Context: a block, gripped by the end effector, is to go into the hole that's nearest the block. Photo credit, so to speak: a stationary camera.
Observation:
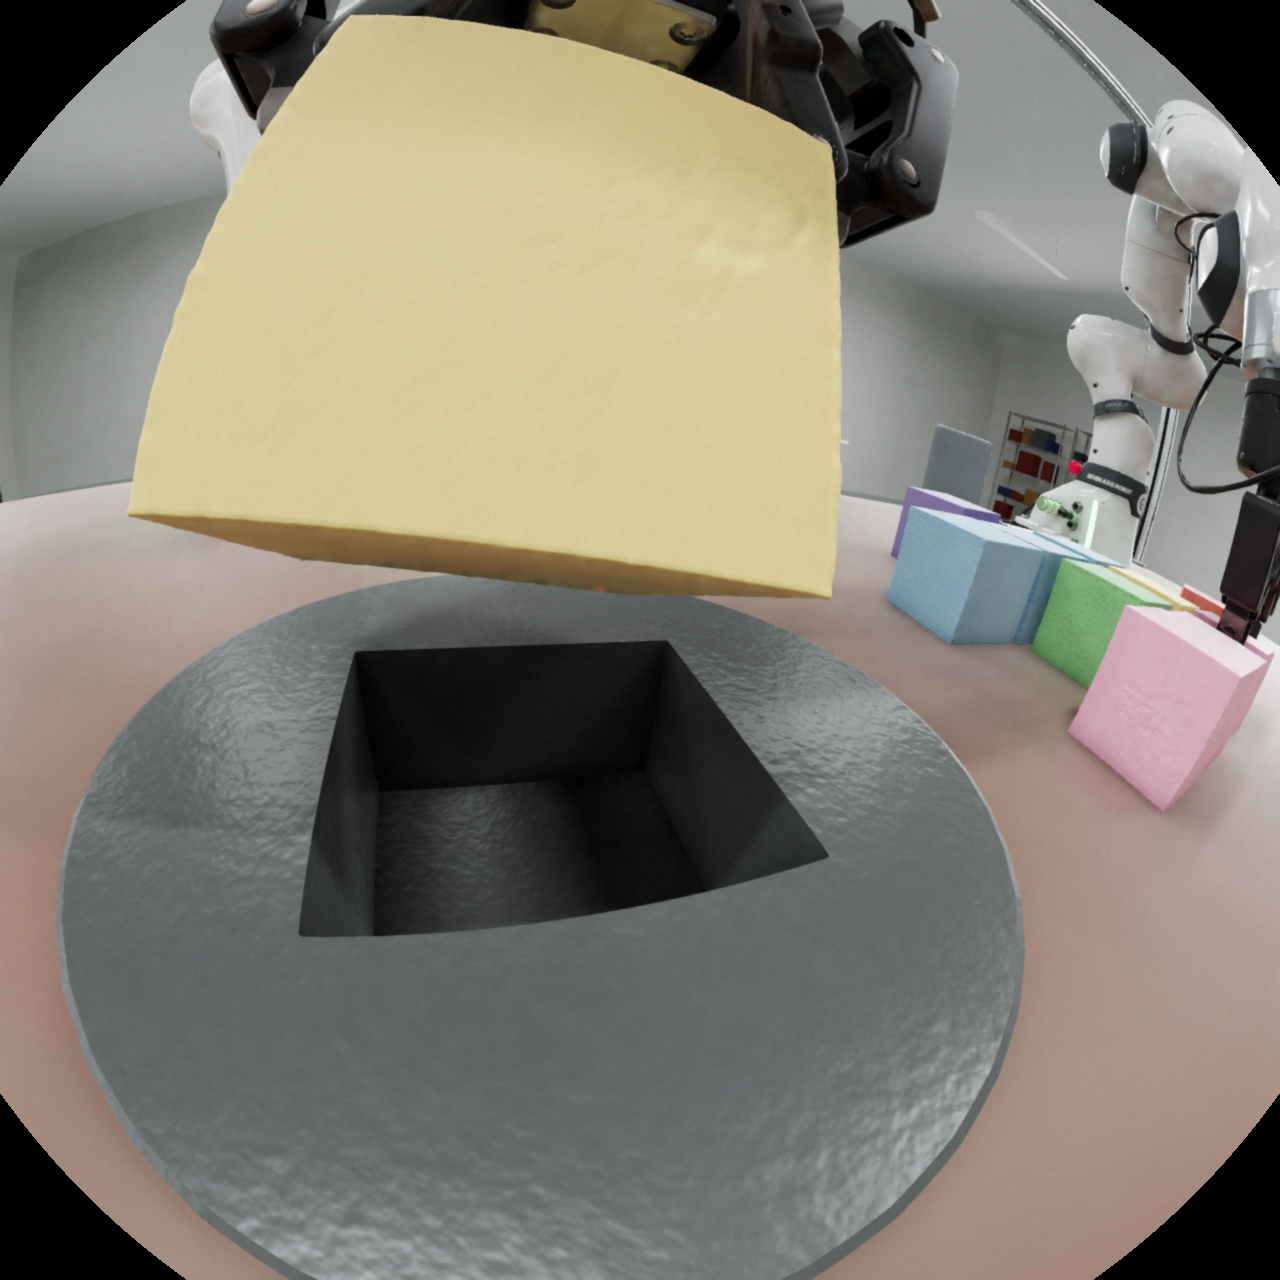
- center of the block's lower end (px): [474, 569]
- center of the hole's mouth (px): [541, 742]
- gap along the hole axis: 26.6 mm
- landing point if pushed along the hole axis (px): [478, 738]
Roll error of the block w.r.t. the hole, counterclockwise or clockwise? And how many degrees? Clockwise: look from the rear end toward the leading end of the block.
0 degrees
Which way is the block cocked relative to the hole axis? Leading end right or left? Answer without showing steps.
left
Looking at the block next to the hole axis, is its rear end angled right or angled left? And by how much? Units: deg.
right, 5 degrees
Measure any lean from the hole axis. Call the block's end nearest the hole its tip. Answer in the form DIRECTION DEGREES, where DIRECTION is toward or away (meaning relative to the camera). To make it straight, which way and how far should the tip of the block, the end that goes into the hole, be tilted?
away 23
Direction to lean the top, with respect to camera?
Toward the camera.
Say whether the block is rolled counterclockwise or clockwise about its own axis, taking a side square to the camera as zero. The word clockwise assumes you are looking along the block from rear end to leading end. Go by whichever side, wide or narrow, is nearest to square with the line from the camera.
counterclockwise
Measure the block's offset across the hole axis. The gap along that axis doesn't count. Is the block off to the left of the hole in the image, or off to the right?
It's off to the left.
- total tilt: 23 degrees
